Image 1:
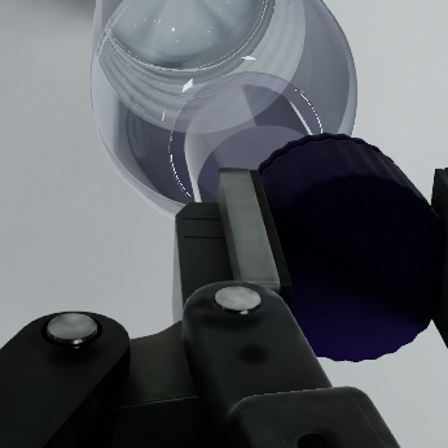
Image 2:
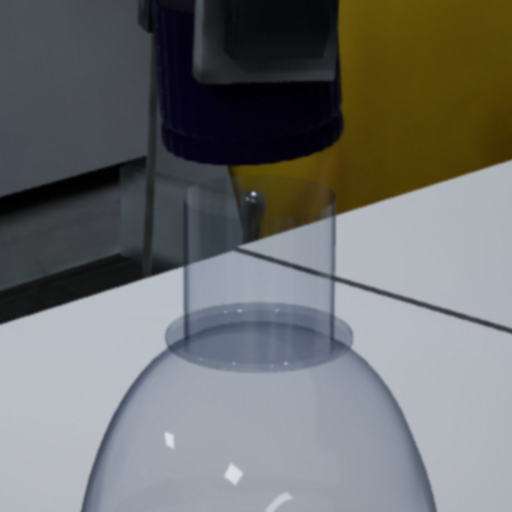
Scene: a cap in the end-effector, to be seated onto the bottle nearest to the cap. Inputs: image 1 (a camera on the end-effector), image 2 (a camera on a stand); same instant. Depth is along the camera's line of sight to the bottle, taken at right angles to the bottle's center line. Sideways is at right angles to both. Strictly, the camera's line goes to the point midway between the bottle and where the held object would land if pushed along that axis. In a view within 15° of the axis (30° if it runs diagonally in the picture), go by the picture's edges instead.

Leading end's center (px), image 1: (325, 216)
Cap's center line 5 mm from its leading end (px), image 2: (250, 109)
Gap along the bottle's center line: 31 mm
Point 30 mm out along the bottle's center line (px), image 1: (271, 207)
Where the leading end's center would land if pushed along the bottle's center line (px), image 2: (252, 313)
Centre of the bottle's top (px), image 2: (259, 332)
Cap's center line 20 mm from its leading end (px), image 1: (348, 258)

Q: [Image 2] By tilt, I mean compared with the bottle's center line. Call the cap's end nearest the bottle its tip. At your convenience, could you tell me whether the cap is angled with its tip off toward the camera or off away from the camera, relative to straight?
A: Away

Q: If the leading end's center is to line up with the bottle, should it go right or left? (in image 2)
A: Right

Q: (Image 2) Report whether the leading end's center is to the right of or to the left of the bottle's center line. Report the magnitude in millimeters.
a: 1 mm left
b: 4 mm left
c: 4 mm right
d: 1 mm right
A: a

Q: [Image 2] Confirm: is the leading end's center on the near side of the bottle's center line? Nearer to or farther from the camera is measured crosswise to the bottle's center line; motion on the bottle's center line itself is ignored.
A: No

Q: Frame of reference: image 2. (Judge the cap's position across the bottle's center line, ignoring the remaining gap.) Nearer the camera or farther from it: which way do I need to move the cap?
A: Nearer the camera.
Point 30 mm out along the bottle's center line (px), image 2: (259, 156)
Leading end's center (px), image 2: (252, 138)
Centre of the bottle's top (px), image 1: (247, 148)
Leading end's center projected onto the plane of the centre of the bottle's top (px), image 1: (293, 156)

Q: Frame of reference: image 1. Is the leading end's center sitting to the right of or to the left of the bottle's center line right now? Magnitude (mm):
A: Right, 8 mm

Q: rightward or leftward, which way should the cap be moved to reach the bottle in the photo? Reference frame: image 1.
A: leftward

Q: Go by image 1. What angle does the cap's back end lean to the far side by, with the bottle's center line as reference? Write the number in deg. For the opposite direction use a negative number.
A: -4

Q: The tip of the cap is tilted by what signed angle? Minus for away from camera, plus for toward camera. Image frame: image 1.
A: -4°
